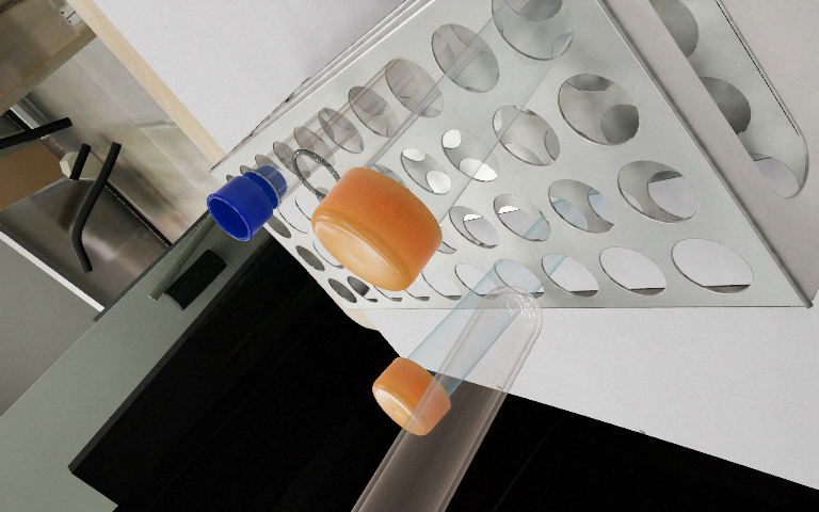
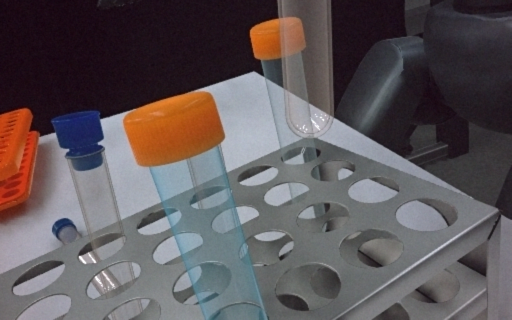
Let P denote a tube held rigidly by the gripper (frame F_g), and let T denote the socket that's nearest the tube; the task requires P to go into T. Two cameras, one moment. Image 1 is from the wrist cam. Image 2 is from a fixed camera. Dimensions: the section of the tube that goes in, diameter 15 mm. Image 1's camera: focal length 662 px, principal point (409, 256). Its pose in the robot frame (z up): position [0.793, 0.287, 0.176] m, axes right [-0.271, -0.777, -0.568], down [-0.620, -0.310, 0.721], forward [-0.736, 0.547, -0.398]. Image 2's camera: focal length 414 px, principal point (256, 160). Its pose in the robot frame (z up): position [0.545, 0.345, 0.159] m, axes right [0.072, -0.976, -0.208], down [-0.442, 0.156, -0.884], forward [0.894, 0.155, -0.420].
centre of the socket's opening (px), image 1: (581, 207)
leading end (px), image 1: (522, 295)
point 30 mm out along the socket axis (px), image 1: (521, 296)
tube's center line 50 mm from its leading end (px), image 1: (415, 481)
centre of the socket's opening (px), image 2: (322, 216)
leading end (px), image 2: (310, 137)
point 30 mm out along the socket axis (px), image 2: (309, 138)
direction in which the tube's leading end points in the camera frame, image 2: [0.09, 0.93, 0.35]
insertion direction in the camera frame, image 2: [0.21, 0.88, 0.42]
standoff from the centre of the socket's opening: 0.030 m
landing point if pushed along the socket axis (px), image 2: (323, 215)
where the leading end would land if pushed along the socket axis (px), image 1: (582, 206)

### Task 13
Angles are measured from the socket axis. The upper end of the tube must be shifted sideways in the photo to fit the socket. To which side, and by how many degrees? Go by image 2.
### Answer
Left, 6°

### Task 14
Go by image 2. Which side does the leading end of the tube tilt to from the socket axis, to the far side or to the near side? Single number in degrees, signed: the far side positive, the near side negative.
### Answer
-5

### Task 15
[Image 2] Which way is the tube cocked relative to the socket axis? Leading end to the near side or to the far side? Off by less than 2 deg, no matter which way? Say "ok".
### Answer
near side

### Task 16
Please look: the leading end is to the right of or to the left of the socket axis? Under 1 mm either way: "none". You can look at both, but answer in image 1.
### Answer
none
